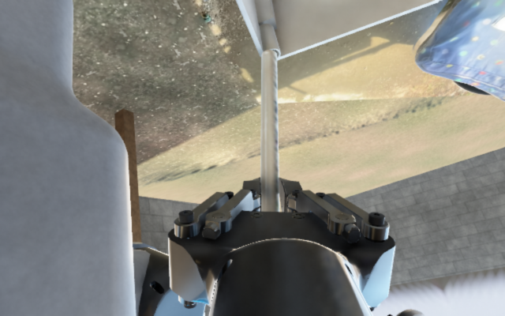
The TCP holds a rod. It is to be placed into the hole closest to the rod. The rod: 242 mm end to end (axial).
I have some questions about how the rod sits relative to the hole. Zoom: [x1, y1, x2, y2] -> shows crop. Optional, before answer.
[230, 10, 330, 110]
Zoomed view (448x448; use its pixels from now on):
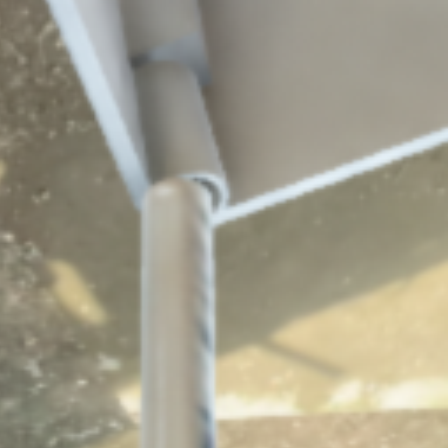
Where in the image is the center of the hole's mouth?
(186, 204)
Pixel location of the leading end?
(176, 201)
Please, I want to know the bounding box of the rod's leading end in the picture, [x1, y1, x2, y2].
[141, 176, 211, 224]
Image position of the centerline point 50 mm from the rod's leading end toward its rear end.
(177, 415)
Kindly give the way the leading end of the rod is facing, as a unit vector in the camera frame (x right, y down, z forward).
[0.02, -0.93, 0.36]
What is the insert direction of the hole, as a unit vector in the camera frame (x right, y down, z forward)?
[-0.19, -0.91, 0.36]
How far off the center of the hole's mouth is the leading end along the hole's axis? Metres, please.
0.0034 m
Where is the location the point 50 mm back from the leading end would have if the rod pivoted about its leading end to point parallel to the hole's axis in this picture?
(233, 410)
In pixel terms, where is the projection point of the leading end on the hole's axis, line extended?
(189, 217)
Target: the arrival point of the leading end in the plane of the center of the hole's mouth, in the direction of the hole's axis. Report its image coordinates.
(173, 188)
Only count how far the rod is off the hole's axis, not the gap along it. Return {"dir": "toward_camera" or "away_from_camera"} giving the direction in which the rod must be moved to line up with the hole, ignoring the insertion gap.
{"dir": "away_from_camera"}
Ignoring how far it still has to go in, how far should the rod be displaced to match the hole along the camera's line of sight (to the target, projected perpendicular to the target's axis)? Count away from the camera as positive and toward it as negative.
+6.2 mm
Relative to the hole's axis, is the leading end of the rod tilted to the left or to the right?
right
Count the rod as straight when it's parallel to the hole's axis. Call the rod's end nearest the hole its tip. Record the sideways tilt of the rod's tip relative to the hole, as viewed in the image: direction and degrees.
Right, 12°
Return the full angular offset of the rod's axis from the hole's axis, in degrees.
12°
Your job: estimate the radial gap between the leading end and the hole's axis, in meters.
0.0064 m
